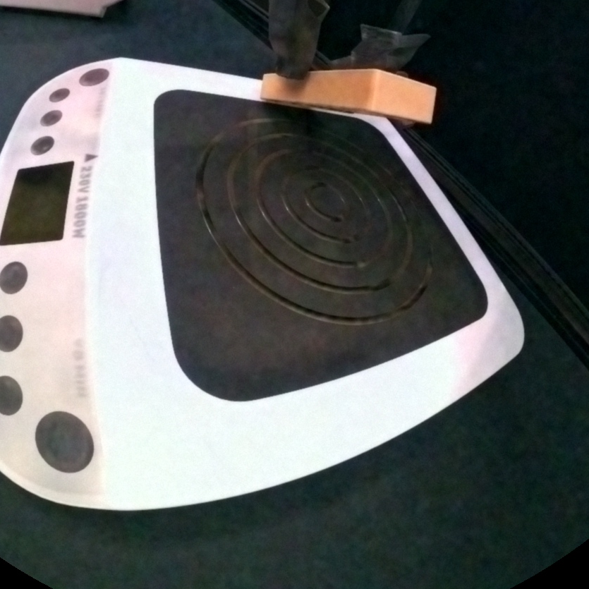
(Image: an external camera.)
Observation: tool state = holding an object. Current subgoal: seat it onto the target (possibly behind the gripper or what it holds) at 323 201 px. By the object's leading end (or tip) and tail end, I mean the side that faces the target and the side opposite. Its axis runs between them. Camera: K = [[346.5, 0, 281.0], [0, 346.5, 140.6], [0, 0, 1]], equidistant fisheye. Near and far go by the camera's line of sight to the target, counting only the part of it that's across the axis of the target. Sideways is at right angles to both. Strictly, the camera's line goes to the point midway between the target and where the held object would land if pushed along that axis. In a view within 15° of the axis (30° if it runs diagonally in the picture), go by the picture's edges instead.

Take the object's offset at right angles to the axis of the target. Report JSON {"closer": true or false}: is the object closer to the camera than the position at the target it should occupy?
{"closer": false}

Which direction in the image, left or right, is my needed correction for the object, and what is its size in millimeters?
Right, 14.6 mm

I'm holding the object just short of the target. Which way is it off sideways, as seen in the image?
Left.

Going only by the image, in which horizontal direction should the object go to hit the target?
Rightward

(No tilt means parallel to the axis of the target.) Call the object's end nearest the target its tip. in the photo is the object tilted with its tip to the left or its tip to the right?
right

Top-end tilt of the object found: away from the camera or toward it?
The top end is tilted 25° away from the camera.

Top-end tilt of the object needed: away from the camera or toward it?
The top end needs tilting 25° toward the camera.
